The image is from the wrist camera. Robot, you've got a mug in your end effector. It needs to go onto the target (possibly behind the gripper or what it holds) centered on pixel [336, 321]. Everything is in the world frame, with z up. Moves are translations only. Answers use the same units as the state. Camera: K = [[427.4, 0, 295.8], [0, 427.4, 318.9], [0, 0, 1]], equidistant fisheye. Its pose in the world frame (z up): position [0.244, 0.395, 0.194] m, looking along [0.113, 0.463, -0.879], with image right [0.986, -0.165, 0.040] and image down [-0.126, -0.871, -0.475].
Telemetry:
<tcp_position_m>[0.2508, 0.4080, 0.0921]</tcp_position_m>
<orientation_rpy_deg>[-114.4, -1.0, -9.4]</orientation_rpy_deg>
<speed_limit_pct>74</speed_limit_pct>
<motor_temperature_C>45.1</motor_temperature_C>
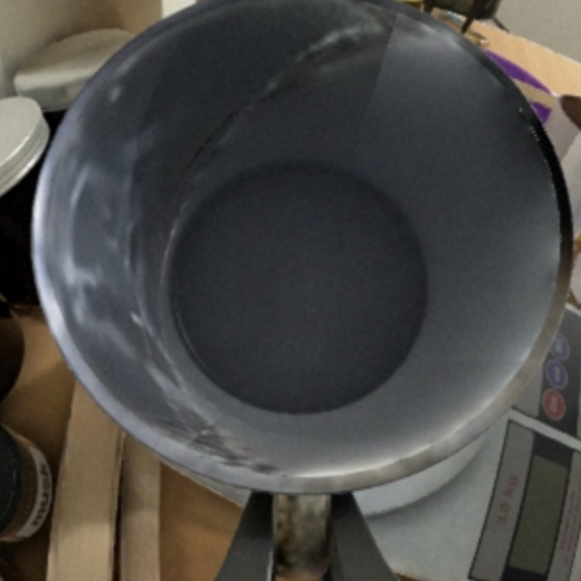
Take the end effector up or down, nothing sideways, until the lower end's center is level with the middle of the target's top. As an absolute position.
[0.2508, 0.4080, 0.0648]

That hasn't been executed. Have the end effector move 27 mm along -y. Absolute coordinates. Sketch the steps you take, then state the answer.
Now at [0.2508, 0.4080, 0.0921]
Move by [0.0000, -0.0270, 0.0000]
x: 0.2508 + 0.0000 = 0.2508
y: 0.4080 - 0.0270 = 0.3810
z: 0.0921 + 0.0000 = 0.0921
Final answer: [0.2508, 0.3810, 0.0921]
